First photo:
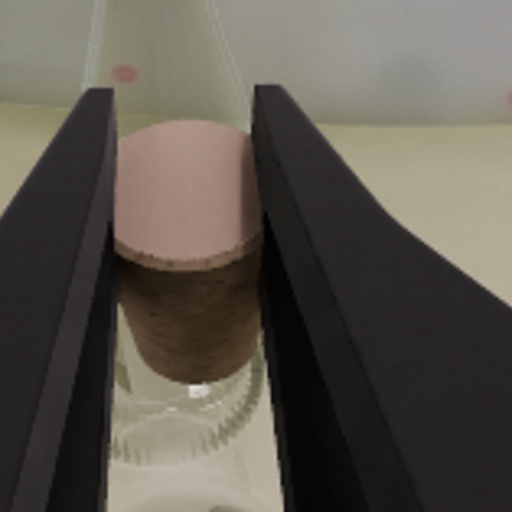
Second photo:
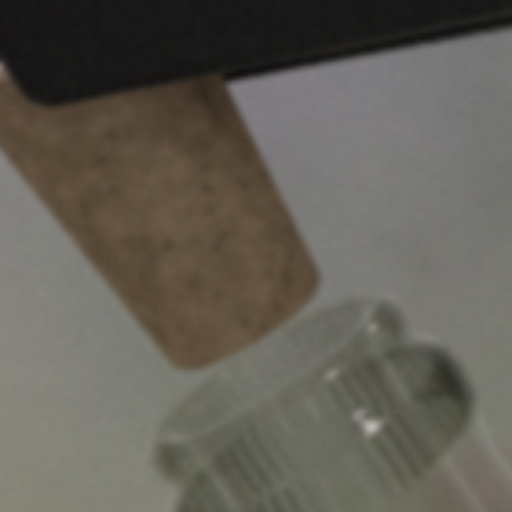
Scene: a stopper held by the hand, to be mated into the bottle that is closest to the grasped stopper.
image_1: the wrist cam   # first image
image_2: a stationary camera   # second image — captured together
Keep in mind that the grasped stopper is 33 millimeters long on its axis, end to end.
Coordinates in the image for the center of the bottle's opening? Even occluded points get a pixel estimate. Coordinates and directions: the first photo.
(150,334)

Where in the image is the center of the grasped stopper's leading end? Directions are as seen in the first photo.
(197,336)

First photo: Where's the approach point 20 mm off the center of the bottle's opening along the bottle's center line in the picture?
(139,253)

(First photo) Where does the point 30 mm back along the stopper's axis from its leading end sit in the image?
(187,204)

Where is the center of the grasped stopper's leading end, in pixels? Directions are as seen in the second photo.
(251,327)

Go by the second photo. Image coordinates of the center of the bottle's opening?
(265,366)

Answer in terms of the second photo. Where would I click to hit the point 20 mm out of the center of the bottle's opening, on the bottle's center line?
(148,188)

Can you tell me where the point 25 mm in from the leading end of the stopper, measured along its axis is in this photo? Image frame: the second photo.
(110,105)

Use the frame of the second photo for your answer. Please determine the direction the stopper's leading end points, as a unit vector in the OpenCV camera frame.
[0.50, 0.82, 0.28]

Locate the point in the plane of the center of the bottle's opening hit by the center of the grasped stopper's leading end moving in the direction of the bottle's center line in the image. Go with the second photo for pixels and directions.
(265,349)

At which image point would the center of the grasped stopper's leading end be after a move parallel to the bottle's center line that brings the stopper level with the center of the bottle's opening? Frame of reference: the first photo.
(198,345)

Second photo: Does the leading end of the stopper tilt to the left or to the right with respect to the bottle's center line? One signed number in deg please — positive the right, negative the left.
-1

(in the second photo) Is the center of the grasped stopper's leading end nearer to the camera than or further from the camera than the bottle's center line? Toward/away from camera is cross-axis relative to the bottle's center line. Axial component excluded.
further

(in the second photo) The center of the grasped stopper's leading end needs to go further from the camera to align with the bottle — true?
no

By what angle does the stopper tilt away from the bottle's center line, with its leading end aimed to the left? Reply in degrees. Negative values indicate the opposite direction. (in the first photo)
0

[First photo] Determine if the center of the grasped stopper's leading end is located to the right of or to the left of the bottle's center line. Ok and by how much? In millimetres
right, 6.3 mm
